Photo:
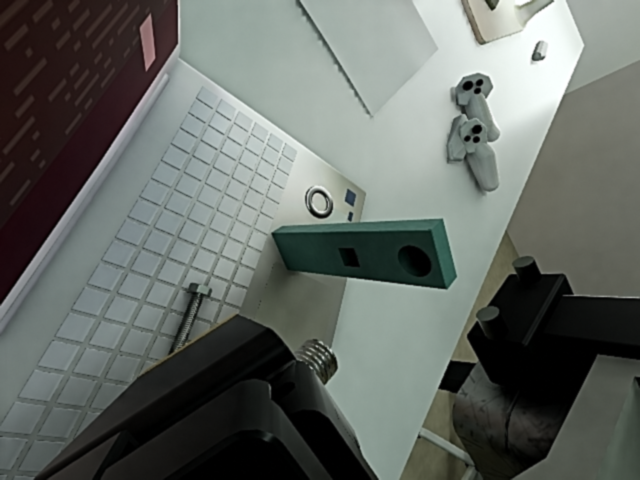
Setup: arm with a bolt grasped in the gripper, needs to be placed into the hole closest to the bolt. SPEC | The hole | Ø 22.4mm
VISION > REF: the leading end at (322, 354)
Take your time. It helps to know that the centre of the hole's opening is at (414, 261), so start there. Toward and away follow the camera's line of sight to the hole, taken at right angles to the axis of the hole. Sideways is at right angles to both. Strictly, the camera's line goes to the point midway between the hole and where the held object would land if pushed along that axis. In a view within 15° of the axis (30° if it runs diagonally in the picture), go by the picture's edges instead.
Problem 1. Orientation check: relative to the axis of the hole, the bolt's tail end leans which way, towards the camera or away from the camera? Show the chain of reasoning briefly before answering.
If it were straight, the bolt would be seen about 66° from end-on
It's seen about 60° from end-on
Its tail end leans 66 - 60 = 6° towards the camera, so its leading end points away from the camera
Final answer: towards
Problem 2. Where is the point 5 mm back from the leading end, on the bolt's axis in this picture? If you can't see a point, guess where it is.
(316, 361)
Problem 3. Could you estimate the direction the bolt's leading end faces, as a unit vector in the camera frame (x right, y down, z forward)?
[0.61, -0.41, 0.68]
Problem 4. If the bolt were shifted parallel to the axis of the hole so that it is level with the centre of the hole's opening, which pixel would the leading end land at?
(413, 260)
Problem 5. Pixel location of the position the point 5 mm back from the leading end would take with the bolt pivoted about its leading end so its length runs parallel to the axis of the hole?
(315, 362)
